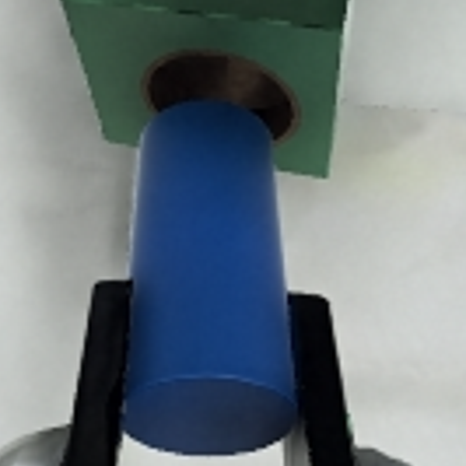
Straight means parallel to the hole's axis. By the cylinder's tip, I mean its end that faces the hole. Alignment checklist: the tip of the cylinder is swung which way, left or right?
left

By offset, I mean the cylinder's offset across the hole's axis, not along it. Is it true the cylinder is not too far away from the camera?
No

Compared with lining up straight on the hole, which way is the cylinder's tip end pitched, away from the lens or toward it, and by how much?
Away from the lens, 12.2°

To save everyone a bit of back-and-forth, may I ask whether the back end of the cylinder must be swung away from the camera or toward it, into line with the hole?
Away
